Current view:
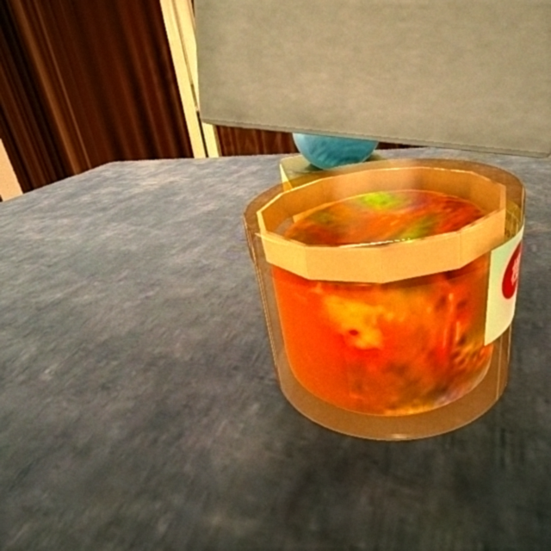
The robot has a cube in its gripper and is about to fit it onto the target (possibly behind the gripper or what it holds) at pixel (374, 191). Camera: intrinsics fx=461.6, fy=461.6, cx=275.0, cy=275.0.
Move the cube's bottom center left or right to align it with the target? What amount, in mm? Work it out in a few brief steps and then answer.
Bottom at (377, 112), target at (374, 191)
Gap along the axis ≈ 25.6 mm
Pushed straight on, it lands at (382, 204)
Its miss has a component of 7.8 px right
Scale that way ≈ 3.38 px/mm
Offset = 7.8 / 3.38 = 2.3 mm
So: Left, 2.3 mm

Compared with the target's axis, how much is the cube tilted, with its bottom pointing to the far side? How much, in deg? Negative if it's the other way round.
+2

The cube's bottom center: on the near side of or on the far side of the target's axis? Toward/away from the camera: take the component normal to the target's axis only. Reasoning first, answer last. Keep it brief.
Bottom at (377, 112), target at (374, 191)
Gap along the axis ≈ 25.6 mm
Pushed straight on, it lands at (382, 204)
Its miss has a component of 13.2 px to the near side
Scale that way ≈ 1.0 px/mm
Offset = 13.2 / 1.0 = 13.2 mm
So: Near side

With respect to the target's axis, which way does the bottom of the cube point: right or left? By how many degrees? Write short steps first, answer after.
Bottom at (377, 112)
20 mm back along its center line: (388, 27)
If it were straight, that would be at (371, 29)
The difference has a component of 16.7 px right
At about 4.2 px/mm, that's 16.7 / 4.2 = 4.0 mm
Its tail end leans asin(4.0 / 20) = 12° that way, so its bottom points left
So: Left, 12°
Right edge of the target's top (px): (521, 176)
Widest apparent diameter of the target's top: 284 px
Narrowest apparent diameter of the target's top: 83 px
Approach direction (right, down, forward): [0.16, 0.89, 0.43]
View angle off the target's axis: 73°
